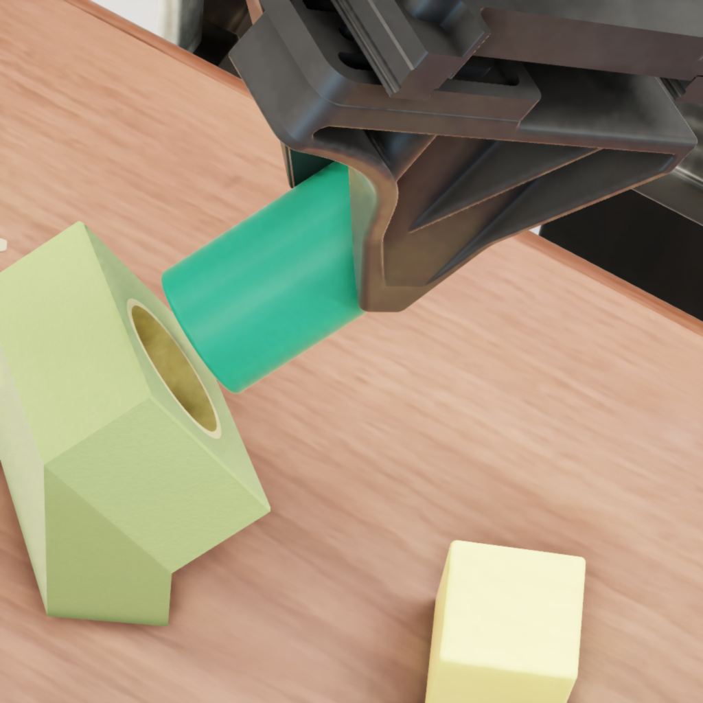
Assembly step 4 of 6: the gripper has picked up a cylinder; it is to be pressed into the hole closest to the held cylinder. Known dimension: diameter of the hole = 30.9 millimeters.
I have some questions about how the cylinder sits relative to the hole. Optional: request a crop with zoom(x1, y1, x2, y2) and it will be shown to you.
zoom(40, 130, 450, 540)
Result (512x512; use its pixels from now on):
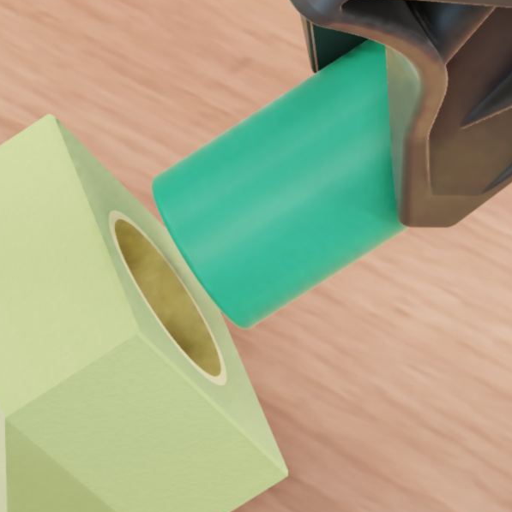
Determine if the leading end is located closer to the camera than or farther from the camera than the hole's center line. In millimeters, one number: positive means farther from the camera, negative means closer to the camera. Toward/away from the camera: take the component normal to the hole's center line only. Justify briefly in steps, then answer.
Leading end at (198, 255), hole at (168, 297)
Gap along the axis ≈ 7.7 mm
Pushed straight in, it lands at (159, 279)
Its miss has a component of 2.5 px farther from the camera
Scale that way ≈ 1.24 px/mm
Offset = 2.5 / 1.24 = 2.0 mm
Answer: +2.0
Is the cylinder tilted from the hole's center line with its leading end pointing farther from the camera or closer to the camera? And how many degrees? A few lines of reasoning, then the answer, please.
If it were straight, the cylinder would be seen about 79° from end-on
It's seen about 80° from end-on
Its tail end leans 80 - 79 = 1° farther from the camera, so its leading end points closer to the camera
Answer: closer, 1°
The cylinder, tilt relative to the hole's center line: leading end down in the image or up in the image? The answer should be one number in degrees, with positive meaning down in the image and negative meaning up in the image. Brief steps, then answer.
Leading end at (198, 255)
30 mm back along its center line: (351, 160)
If it were straight, that would be at (349, 158)
The difference has a component of 2.9 px down in the image
At about 6.07 px/mm, that's 2.9 / 6.07 = 0.5 mm
Its tail end leans asin(0.5 / 30) = 1° that way, so its leading end points up in the image
Answer: -1
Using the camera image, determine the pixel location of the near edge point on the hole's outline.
(151, 308)
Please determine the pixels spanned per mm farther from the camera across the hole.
1.2
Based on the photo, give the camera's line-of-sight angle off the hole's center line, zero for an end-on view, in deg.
78°
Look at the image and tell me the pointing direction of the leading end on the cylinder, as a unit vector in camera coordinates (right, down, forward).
[-0.85, 0.52, 0.12]
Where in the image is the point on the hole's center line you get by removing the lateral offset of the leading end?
(206, 272)
